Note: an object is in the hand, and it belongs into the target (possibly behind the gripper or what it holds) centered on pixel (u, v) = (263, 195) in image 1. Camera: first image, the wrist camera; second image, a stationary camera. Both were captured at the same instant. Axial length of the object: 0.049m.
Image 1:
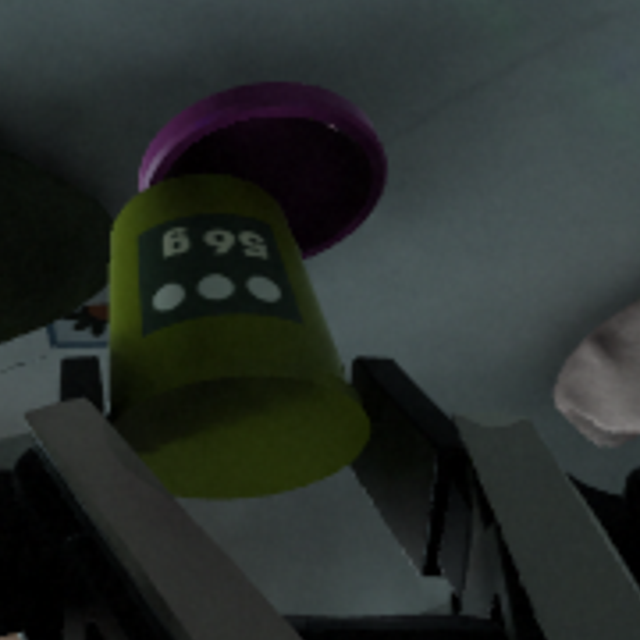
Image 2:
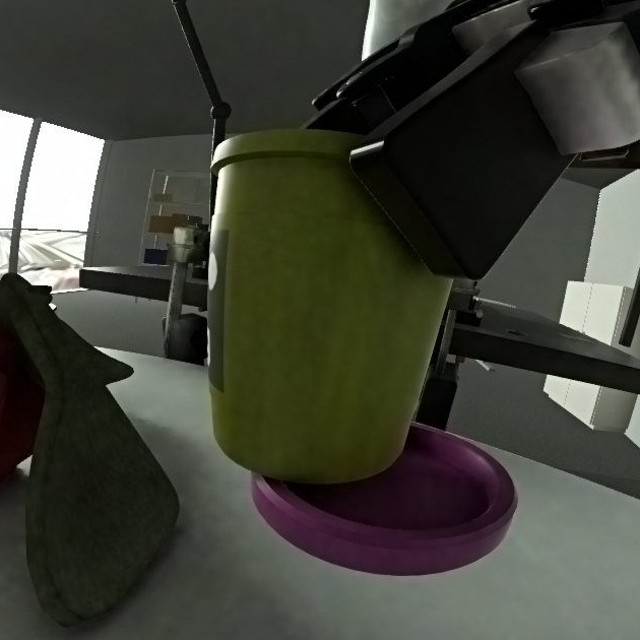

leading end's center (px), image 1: (197, 231)
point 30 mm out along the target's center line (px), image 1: (289, 315)
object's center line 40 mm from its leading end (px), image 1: (218, 398)
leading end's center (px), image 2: (308, 437)
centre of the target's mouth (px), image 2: (388, 461)
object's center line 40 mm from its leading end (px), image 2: (334, 225)
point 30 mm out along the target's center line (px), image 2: (416, 300)
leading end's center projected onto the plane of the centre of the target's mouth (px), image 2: (308, 440)
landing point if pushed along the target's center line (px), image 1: (196, 229)

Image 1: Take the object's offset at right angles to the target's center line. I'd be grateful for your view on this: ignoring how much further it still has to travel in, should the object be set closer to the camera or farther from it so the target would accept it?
closer

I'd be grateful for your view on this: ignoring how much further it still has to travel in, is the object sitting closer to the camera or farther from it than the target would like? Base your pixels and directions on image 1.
farther

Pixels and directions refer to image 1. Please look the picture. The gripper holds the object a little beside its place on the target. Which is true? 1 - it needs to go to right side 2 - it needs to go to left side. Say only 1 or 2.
1

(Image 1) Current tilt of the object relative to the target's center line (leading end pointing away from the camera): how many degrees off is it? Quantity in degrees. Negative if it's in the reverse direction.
-1

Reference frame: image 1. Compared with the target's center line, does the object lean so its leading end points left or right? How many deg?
right, 1°

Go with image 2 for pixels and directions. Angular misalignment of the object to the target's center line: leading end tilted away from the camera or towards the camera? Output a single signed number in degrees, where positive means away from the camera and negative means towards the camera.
0
